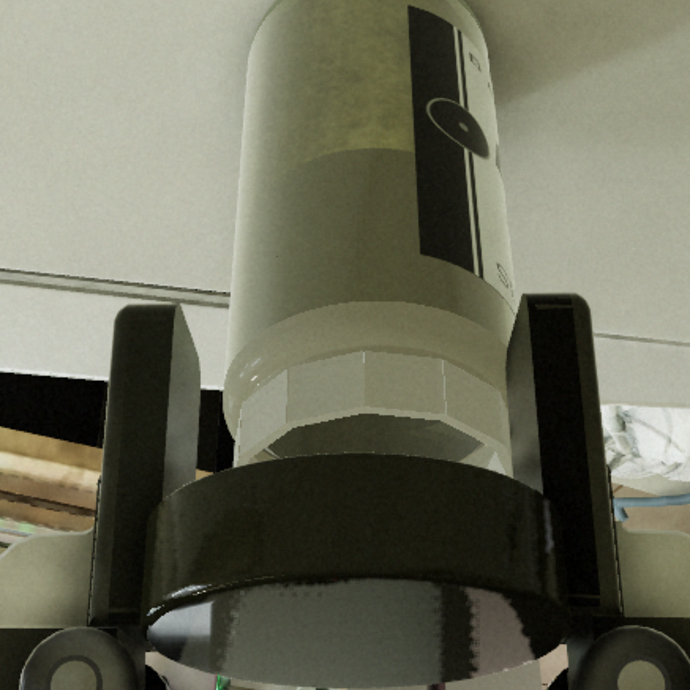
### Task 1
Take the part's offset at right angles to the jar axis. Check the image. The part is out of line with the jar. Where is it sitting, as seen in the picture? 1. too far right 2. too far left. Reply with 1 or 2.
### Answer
2

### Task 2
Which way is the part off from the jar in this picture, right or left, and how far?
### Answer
Left, 2.7 mm

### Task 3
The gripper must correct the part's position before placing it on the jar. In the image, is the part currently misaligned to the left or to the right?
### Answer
To the left

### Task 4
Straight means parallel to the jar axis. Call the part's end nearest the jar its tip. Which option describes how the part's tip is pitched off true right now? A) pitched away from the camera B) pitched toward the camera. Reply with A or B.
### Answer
B

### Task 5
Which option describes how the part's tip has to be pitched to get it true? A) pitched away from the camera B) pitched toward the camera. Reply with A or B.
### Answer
A

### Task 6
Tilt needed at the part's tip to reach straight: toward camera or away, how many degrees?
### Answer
Away, 9°

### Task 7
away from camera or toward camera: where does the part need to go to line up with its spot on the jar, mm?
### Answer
away from camera, 21.8 mm

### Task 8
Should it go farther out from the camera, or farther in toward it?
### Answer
Farther out from the camera, 21.8 mm.

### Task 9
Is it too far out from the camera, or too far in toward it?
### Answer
Too far in toward the camera, 21.8 mm.
